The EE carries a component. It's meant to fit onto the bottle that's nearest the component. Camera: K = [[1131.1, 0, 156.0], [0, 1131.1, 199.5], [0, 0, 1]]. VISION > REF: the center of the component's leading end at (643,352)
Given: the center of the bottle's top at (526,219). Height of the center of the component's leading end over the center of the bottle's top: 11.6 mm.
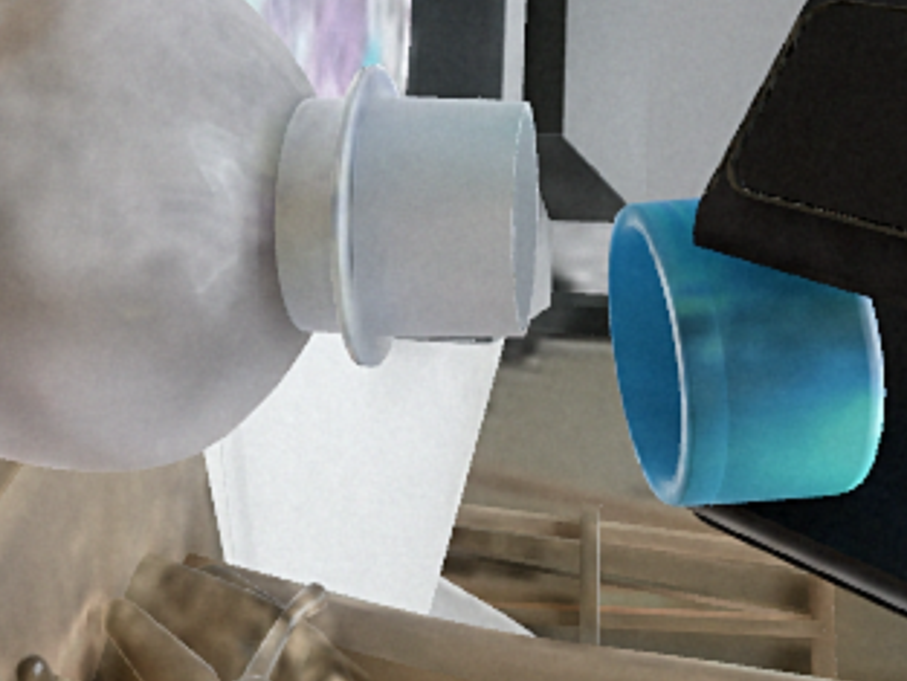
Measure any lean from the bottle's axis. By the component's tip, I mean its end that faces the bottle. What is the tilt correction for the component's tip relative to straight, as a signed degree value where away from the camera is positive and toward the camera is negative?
+14°

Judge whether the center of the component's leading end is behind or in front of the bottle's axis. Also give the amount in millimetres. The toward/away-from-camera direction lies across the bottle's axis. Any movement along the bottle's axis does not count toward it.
Can't tell exactly from this view: somewhere between 3 mm in front and 9 mm behind. I'd look again from closer, or from another side.

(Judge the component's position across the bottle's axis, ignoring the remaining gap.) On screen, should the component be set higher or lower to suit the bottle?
higher

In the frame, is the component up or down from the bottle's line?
It's down from the line in the frame.

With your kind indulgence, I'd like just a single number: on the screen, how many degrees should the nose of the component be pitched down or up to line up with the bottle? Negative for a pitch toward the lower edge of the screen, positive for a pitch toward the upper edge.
+8°

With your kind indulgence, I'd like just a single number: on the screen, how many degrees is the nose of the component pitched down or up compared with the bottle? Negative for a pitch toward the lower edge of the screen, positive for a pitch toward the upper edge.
-8°

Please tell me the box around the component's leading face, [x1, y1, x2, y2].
[607, 203, 688, 506]

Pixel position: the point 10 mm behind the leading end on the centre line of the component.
(746,344)

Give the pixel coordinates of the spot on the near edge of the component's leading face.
(683,358)

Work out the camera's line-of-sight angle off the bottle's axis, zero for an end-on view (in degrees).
84

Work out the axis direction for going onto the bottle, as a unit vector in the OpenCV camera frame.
[-0.91, -0.02, 0.41]

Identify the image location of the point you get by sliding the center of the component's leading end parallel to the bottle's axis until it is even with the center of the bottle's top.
(526,344)

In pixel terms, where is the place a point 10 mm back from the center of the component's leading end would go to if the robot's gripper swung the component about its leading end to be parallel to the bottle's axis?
(752,359)

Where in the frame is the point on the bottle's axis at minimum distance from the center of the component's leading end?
(645,222)
